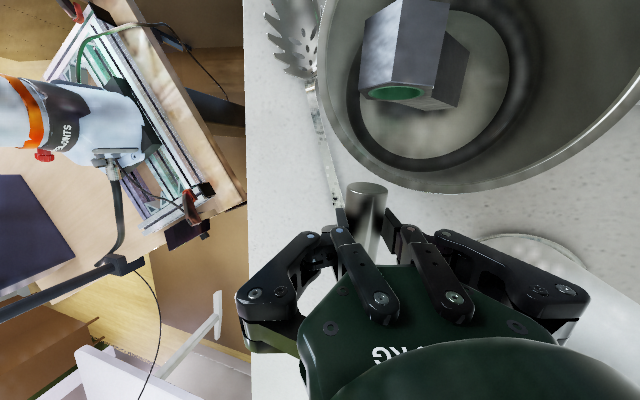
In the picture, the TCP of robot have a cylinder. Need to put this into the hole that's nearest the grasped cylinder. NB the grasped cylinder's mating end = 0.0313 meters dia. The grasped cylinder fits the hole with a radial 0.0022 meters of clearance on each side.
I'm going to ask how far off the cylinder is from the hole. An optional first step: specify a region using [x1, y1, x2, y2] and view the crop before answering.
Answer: [220, 20, 530, 330]
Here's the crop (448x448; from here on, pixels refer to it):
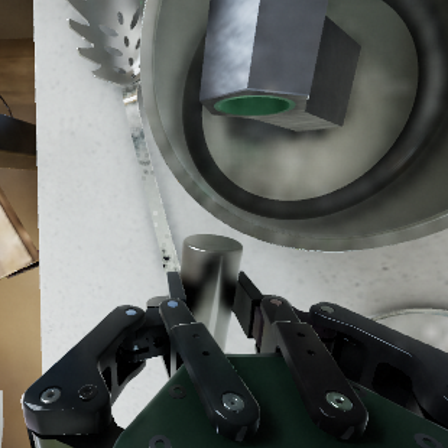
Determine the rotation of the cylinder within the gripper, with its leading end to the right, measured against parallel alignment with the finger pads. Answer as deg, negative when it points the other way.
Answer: 3.4
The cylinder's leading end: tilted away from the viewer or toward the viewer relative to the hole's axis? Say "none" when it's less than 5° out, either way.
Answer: toward
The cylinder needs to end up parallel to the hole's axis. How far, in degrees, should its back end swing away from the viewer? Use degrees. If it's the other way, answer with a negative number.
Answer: -6.7
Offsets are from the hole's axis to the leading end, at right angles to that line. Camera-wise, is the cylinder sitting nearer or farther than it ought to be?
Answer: nearer
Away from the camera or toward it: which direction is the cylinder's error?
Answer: Toward the camera.
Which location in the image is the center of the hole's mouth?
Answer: (253, 106)
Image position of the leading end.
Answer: (212, 241)
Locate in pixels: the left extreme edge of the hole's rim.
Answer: (218, 107)
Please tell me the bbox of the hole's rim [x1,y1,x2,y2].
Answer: [218, 96, 290, 114]
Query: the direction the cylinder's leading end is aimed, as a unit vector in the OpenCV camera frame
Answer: [0.04, -0.93, -0.37]
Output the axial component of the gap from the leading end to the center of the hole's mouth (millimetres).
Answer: 69.9 mm
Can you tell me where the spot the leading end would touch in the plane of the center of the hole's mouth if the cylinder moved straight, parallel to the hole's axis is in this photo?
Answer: (232, 93)
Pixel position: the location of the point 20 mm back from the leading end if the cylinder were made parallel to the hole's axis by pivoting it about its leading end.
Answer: (208, 277)
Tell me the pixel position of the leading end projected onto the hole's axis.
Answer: (233, 236)
